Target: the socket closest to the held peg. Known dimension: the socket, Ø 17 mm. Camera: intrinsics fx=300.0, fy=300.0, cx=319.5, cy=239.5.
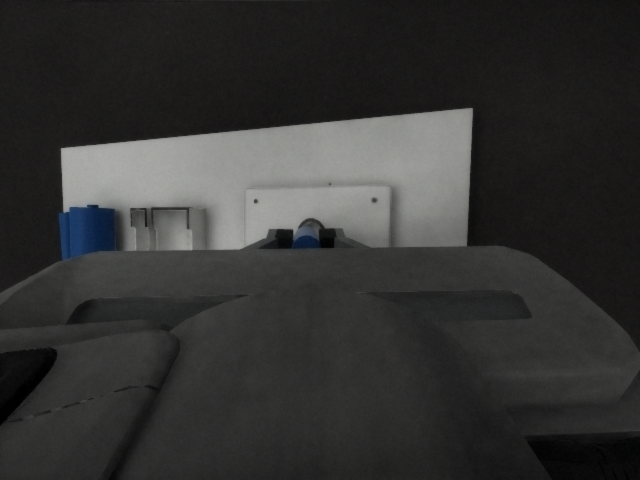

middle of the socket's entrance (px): (311, 233)
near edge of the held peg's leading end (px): (317, 235)
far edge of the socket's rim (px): (300, 234)
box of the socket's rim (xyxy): [300, 221, 322, 245]
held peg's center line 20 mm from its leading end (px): (306, 242)
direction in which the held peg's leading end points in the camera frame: [-0.05, -0.15, 0.99]
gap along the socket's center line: 9.7 mm
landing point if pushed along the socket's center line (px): (310, 236)
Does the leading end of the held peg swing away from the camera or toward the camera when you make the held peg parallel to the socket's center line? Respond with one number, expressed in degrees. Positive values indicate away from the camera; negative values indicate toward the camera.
-20.7
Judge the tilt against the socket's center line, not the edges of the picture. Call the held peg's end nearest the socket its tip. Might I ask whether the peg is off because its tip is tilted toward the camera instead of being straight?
No
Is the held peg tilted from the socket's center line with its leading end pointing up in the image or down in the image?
up
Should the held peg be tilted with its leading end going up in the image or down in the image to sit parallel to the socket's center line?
down
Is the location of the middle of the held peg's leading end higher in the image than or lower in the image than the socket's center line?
lower
